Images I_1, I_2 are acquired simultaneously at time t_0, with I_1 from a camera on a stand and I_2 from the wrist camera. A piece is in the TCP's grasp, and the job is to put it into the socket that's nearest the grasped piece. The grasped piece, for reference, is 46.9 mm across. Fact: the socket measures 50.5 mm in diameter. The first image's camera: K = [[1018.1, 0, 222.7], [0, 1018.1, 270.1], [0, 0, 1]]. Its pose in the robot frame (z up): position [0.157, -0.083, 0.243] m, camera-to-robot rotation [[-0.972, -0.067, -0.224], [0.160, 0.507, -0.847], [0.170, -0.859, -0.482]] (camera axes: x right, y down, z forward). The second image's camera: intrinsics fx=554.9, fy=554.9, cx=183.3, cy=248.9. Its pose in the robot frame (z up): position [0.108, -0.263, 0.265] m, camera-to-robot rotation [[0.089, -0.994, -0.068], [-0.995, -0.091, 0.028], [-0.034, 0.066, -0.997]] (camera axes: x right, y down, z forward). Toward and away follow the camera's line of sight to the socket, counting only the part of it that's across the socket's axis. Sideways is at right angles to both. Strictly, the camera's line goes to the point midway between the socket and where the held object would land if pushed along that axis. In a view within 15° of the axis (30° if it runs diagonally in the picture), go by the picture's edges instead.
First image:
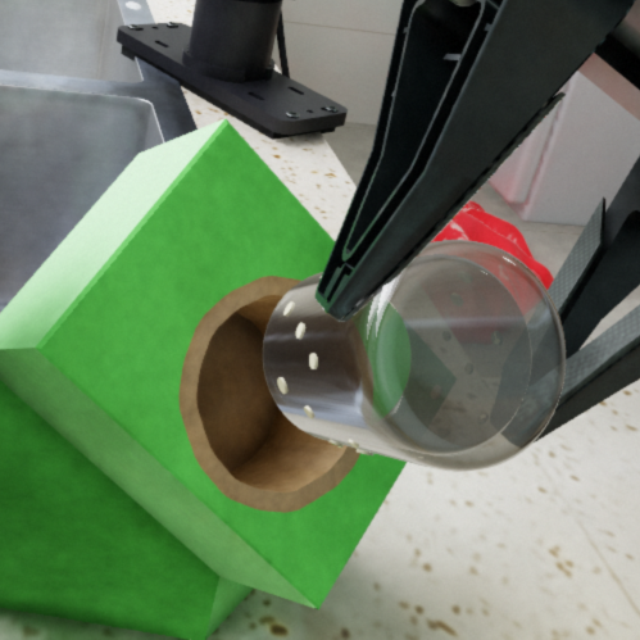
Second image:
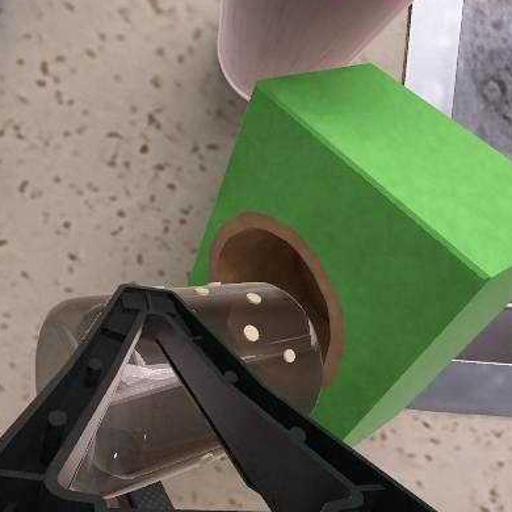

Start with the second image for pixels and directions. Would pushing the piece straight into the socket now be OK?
No. Swing the piece's tail end 11 degrees down in the image and 5 degrees away from the camera, pivoting on its leading end. Shift the piece 13.5 mm up in the image and 3.9 mm away from the camera. Then guide it straight in.
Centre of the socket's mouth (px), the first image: [282, 393]
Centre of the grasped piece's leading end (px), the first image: [339, 355]
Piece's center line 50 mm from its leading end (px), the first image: [441, 354]
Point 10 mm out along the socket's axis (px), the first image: [305, 393]
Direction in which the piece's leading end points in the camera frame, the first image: [-0.32, 0.08, 0.94]
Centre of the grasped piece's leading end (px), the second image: [269, 355]
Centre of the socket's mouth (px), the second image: [267, 305]
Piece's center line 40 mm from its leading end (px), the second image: [150, 380]
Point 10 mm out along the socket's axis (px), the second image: [243, 316]
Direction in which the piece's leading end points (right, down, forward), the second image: [0.83, -0.06, 0.55]
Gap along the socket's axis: 10.5 mm
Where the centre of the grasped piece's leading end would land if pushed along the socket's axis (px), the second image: [294, 342]
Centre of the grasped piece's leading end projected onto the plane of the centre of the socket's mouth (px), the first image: [314, 355]
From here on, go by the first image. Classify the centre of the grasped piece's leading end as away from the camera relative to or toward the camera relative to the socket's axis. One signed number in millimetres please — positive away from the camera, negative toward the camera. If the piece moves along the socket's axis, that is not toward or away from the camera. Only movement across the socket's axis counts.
+10.2
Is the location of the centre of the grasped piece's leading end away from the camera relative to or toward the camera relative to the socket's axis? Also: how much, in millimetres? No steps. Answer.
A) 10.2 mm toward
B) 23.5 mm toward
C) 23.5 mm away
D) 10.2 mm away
D
